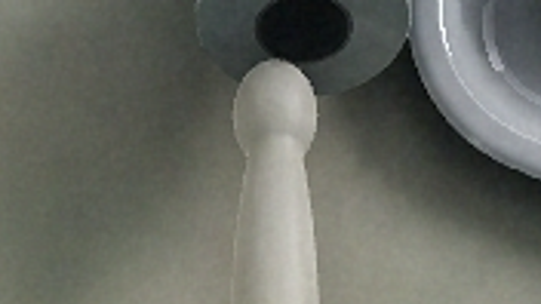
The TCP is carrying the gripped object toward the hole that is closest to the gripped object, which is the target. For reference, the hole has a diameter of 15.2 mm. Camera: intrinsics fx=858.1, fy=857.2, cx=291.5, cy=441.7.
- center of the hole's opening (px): (303, 29)
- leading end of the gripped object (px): (275, 67)
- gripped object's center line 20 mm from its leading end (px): (275, 168)
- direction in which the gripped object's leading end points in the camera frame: [0.00, -0.96, 0.27]
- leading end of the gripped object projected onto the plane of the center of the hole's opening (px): (275, 52)

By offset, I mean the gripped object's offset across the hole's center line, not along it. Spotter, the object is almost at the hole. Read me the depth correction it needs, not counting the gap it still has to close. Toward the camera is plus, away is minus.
+6 mm

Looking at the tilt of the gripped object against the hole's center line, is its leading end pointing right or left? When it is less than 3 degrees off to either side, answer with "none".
none
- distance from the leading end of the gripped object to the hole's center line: 0.7 cm
